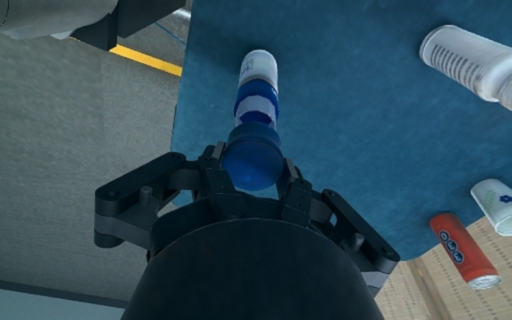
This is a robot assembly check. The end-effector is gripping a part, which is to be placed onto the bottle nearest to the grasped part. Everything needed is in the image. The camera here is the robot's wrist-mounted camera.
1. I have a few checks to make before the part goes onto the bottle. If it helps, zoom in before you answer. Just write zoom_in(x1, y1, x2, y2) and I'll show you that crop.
zoom_in(180, 80, 300, 200)
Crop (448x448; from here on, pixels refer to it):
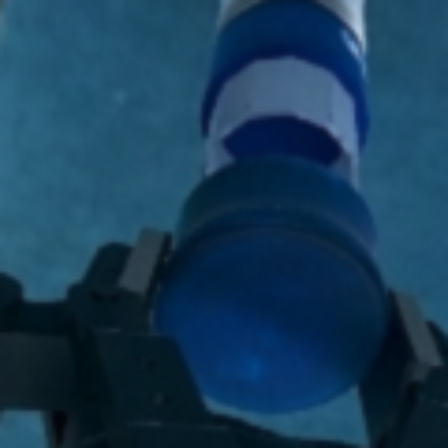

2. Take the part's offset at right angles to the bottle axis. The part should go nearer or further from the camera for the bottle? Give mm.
Nearer, 3.1 mm.

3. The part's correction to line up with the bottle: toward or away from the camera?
Toward

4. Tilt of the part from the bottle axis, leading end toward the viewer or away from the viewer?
Away

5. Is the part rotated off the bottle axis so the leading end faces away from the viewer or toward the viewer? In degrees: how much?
Away, 6°

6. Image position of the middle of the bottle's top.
(280,180)

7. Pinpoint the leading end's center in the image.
(275,246)

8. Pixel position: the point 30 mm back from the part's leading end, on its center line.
(270,320)

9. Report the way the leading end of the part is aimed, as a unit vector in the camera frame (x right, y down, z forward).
[0.03, -0.54, 0.84]

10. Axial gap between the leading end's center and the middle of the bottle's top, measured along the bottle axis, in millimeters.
23.7 mm

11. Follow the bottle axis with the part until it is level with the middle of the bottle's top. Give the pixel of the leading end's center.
(279,191)

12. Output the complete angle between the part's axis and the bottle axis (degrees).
6°
